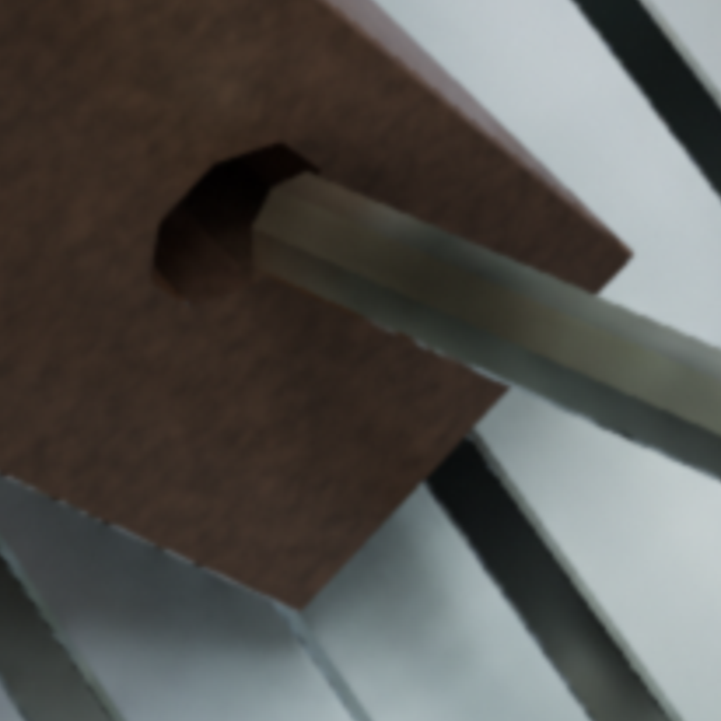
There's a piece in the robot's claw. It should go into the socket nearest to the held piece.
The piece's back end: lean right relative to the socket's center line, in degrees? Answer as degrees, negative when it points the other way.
17

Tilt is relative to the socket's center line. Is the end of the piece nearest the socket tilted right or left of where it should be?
left

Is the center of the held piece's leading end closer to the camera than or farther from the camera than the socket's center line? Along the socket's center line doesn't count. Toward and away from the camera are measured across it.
closer

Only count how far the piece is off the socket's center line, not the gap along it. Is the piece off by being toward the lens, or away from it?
Toward the lens, 1.5 mm.
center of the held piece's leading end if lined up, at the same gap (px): (275, 266)

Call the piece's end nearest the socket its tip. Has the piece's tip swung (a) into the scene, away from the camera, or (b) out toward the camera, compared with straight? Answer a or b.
a

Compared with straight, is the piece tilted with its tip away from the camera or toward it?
It's tilted with its tip away from the camera.
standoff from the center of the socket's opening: 3.5 mm
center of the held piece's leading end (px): (292, 227)
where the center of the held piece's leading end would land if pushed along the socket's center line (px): (252, 186)
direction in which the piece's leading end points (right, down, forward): [-0.81, -0.34, 0.48]
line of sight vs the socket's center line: 55°
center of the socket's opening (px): (235, 225)
